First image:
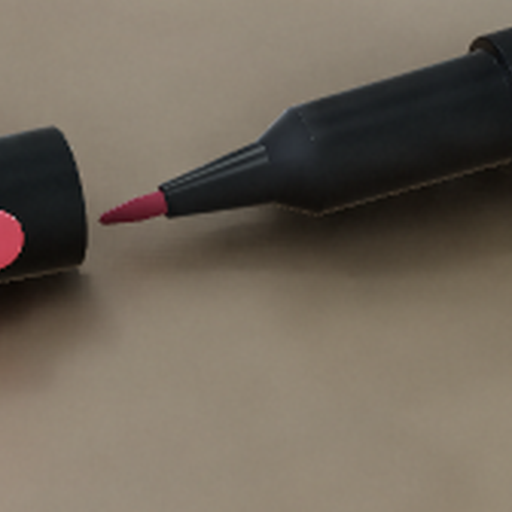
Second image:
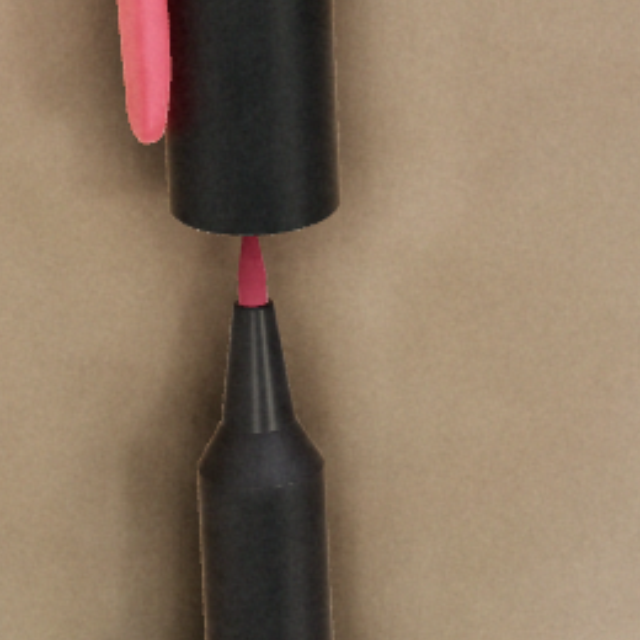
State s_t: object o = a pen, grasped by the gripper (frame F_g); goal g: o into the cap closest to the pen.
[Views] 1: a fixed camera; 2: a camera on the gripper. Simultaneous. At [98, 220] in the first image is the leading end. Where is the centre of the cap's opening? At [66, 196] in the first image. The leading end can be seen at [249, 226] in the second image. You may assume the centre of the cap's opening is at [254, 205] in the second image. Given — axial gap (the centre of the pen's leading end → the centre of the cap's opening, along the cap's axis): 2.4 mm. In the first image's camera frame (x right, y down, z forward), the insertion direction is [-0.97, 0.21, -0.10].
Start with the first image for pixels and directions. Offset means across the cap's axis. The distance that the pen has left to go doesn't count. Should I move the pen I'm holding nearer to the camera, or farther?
I should move it nearer.
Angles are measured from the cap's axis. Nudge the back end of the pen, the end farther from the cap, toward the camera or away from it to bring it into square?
Away from it
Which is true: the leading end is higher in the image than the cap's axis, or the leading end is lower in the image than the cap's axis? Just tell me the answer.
Lower
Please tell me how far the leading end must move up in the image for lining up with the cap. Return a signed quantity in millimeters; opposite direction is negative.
+2.3
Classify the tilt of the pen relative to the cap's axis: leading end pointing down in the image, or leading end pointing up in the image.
Down
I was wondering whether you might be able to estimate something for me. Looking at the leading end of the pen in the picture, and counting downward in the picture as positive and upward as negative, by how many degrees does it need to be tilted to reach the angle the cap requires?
-5°
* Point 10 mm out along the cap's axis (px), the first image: [193, 170]
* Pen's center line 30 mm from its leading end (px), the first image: [474, 111]
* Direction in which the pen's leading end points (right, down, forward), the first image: [-0.96, 0.28, -0.03]
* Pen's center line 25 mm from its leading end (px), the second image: [266, 584]
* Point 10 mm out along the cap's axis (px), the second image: [261, 350]
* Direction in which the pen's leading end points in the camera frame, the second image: [-0.05, -0.96, -0.28]
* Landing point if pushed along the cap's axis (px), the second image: [247, 191]
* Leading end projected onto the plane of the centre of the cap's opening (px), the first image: [68, 227]
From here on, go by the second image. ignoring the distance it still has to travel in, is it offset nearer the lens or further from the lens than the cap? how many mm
further from the lens, 2.6 mm
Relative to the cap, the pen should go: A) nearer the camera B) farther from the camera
A
